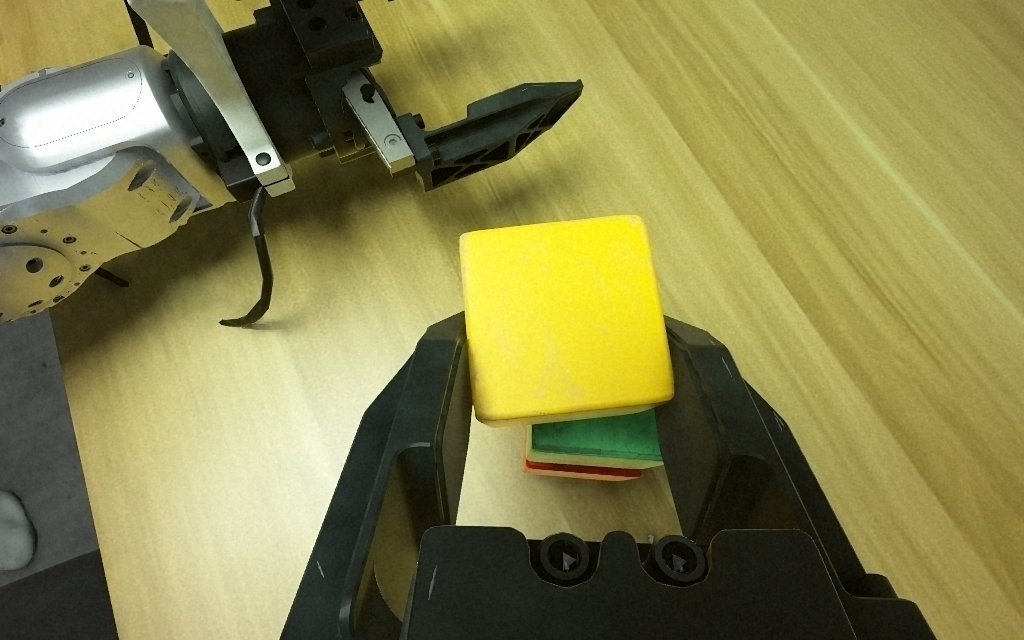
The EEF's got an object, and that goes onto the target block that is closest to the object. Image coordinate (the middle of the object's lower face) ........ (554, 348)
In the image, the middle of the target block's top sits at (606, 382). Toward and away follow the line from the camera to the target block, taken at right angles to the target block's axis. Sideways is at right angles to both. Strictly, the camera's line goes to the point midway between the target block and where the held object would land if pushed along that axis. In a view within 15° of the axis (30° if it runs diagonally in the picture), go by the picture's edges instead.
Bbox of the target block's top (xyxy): [530, 309, 682, 462]
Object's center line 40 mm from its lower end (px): (563, 311)
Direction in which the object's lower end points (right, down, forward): [0.04, 0.24, 0.97]
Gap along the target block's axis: 2.8 mm
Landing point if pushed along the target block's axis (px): (553, 351)
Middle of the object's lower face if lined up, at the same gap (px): (608, 380)
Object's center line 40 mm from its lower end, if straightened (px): (571, 294)
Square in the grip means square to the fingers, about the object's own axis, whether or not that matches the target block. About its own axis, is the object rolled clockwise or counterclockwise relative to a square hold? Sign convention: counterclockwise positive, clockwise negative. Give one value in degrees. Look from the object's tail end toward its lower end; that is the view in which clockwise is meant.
8
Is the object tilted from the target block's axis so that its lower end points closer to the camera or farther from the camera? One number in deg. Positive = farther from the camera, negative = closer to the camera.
6
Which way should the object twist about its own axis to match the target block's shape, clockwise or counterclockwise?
Clockwise
